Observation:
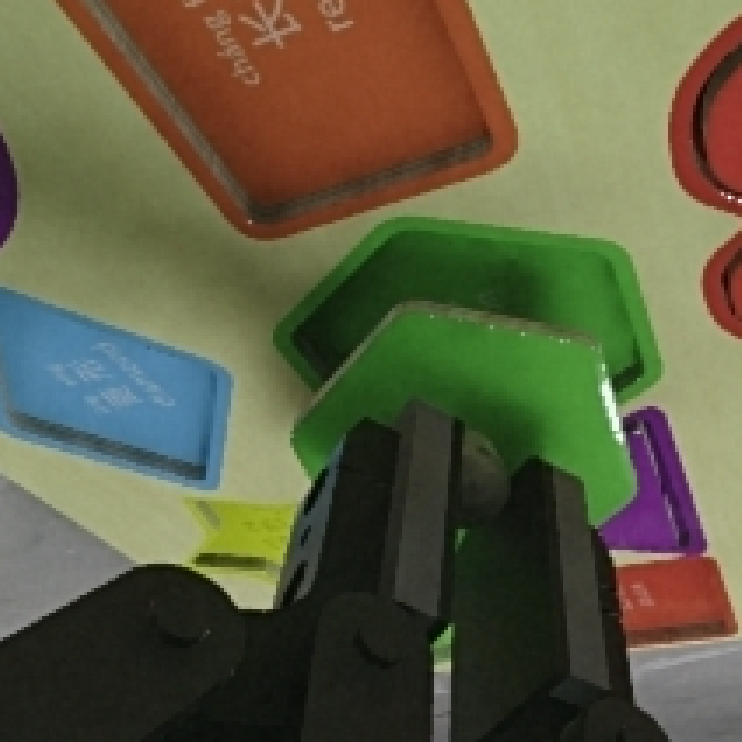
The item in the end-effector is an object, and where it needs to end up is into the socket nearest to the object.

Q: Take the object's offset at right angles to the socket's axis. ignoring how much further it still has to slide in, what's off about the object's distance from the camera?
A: it's too far

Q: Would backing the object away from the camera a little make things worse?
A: Yes

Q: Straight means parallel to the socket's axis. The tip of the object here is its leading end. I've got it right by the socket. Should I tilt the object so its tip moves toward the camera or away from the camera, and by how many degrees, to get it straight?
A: Tip toward the camera, 21°

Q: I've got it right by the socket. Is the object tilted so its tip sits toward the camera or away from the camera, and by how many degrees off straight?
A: Tip away from the camera, 21°
